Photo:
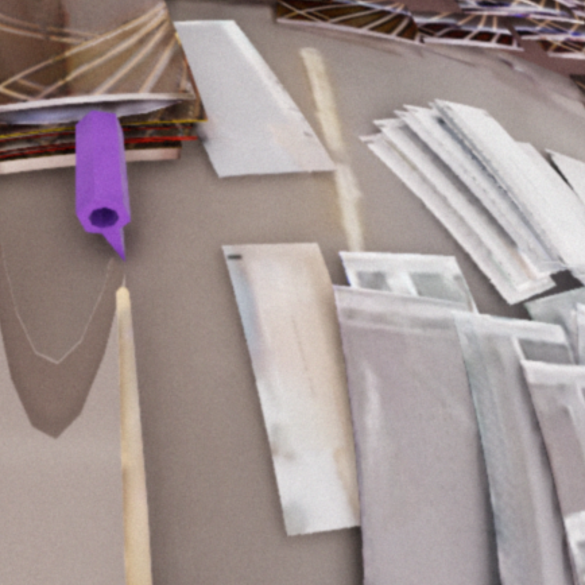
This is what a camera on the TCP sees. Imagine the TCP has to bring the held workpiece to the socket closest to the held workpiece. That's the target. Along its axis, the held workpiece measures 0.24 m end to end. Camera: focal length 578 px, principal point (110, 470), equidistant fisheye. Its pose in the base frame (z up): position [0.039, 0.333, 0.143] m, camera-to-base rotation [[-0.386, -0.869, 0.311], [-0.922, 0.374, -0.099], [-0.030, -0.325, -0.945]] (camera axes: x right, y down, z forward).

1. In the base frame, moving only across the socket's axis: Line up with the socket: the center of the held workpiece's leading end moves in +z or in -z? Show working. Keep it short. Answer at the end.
Move right ≈ -3.9 mm, along [-0.35, -0.94, 0.01]
Move away from the camera ≈ 1.7 mm, along [0.00, -0.01, -1.00]
z: -3.9 × 0.01 + 1.7 × -1.0 = -1.7 mm
So: -z
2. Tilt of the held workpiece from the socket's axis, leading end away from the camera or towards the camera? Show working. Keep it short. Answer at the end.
If it were straight, the held workpiece would be seen about 53° from end-on
It's seen about 48° from end-on
Its back end leans 53 - 48 = 5° towards the camera, so its leading end points away from the camera
So: Away
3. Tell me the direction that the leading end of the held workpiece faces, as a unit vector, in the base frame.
[0.93, -0.35, -0.09]
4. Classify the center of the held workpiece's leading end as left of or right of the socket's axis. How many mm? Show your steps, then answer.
Leading end at (122, 289), socket at (103, 217)
Gap along the axis ≈ 27.9 mm
Pushed straight in, it lands at (117, 213)
Its miss has a component of 13.9 px right
Scale that way ≈ 3.53 px/mm
Offset = 13.9 / 3.53 = 3.9 mm
So: 3.9 mm right
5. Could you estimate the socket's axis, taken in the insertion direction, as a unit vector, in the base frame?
[0.94, -0.35, 0.00]
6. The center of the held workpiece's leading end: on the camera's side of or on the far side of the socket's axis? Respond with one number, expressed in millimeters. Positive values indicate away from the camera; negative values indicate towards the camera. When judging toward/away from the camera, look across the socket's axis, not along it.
-1.7
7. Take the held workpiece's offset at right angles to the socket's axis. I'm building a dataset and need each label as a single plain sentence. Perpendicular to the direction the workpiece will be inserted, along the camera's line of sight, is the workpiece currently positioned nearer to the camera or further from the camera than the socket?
It is positioned nearer to the camera.
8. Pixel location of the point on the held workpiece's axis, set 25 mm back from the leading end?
(127, 369)
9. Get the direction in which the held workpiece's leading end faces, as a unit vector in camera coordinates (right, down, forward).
[-0.03, -0.91, 0.41]
